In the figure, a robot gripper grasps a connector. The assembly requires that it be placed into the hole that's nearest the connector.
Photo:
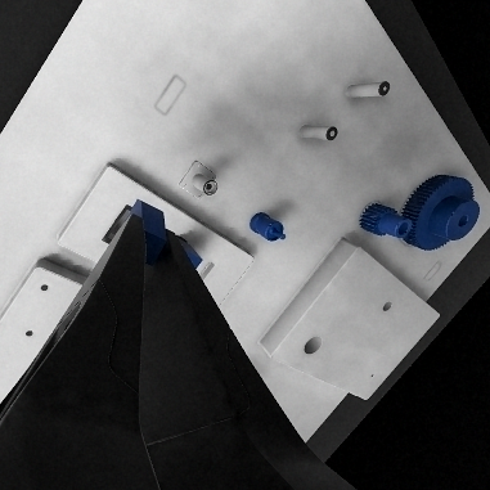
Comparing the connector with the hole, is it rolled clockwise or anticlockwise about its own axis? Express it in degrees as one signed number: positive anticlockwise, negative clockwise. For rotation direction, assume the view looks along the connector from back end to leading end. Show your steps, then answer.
Across its leading end, its midline runs from (123, 239) to (144, 201)
Matched to the hole, that would run from (121, 238) to (146, 202)
So it's rolled about 5° anticlockwise
=> 5
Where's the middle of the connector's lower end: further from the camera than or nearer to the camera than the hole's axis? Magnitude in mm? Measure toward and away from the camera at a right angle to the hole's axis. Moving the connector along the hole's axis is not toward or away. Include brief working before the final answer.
Leading end at (133, 220), hole at (122, 226)
Gap along the axis ≈ 30.5 mm
Pushed straight in, it lands at (122, 197)
Its miss has a component of 26.9 px nearer to the camera
Scale that way ≈ 1.7 px/mm
Offset = 26.9 / 1.7 = 15.8 mm
=> Nearer, 15.8 mm
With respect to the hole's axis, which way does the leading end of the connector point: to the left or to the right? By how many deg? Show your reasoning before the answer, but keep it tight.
Leading end at (133, 220)
20 mm back along its center line: (144, 240)
If it were straight, that would be at (145, 244)
The difference has a component of 0.0 px to the right
At about 2.95 px/mm, that's 0.0 / 2.95 = 0.0 mm
Its back end leans asin(0.0 / 20) = 0° that way
=> 0 degrees
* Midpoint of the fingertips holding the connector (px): (142, 230)
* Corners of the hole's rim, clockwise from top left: (127, 209), (138, 215), (118, 244), (107, 238)
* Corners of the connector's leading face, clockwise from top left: (137, 198), (151, 205), (130, 242), (116, 236)
